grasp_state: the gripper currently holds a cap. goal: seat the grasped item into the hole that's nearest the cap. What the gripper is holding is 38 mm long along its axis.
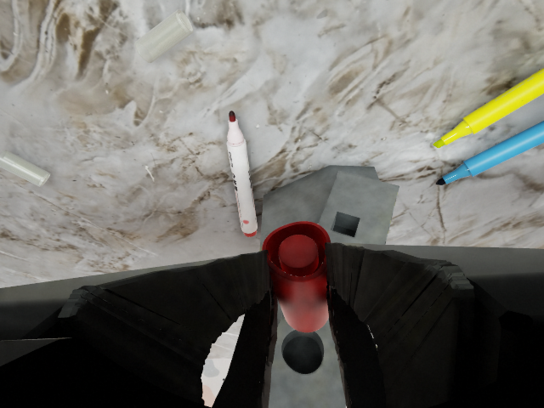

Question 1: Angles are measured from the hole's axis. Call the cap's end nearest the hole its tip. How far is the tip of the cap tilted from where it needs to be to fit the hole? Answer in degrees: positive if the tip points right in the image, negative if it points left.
+4°
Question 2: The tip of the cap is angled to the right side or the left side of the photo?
It is angled to the right side.
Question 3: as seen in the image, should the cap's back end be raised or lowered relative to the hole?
it should be lowered.
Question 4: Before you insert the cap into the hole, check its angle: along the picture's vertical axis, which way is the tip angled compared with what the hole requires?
Down
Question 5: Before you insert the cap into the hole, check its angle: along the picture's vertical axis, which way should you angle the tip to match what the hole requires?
Up
